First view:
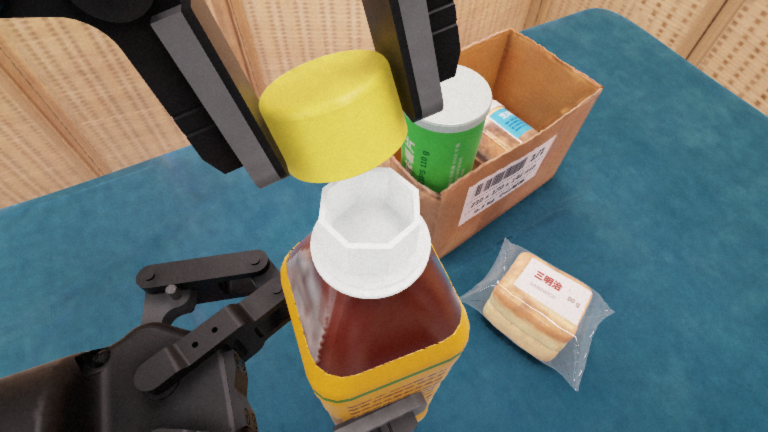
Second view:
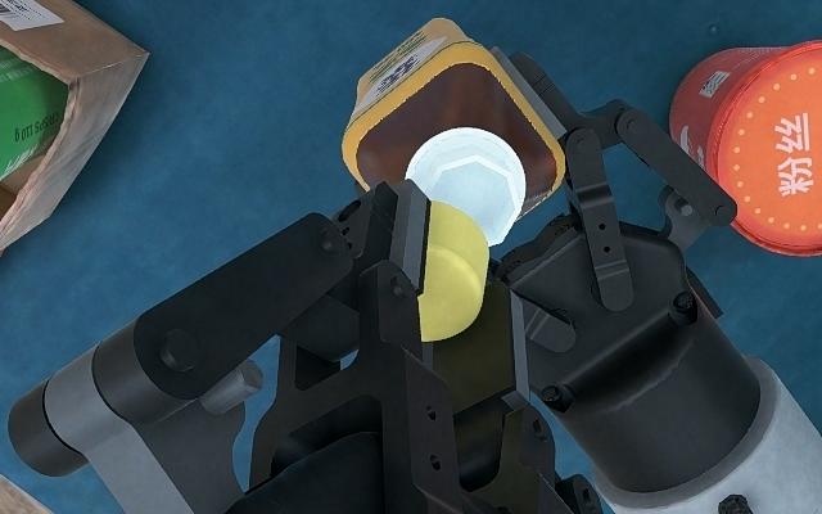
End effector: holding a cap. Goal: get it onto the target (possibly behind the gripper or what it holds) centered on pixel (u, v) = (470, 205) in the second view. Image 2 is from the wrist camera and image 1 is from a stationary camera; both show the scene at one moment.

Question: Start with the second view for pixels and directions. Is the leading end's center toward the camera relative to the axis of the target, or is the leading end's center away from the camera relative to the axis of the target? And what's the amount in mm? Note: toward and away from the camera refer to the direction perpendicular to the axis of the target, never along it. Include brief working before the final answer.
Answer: The second view: leading end at (426, 250), target at (470, 205)
The first view: leading end at (346, 144), target at (369, 205)
Let g be the gap along the axis, d the offset away from the second view's camera, and s the offset to the right in the second view
s ≈ -13.2 mm
In the second view it looks 7.1 mm out along the axis: 0.28 g + 0.95 d + 0.1 s = 7.1
In the first view it looks 15.1 mm out along the axis: 0.58 g + 0.1 d - 0.81 s = 15.1
Solving: g = 6.4 mm, d = 7.0 mm
=> Away, 7.0 mm
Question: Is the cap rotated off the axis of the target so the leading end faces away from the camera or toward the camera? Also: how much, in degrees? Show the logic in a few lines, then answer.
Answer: Leading end at (426, 250)
10 mm back along its center line: (421, 276)
If it were straight, that would be at (428, 263)
The difference has a component of 11.7 px away from the camera
At about 3.96 px/mm, that's 11.7 / 3.96 = 3.0 mm
Its rear end leans asin(3.0 / 10) = 17° that way, so its leading end points toward the camera
=> Toward, 17°
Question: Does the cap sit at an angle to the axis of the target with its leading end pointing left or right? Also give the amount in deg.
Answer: Right, 14°
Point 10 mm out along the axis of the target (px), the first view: (369, 178)
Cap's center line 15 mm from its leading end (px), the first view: (324, 87)
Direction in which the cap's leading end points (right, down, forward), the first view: [0.27, 0.74, 0.62]
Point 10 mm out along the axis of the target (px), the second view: (474, 216)
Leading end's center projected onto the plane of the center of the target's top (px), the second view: (425, 242)
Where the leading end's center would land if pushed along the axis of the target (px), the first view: (347, 161)
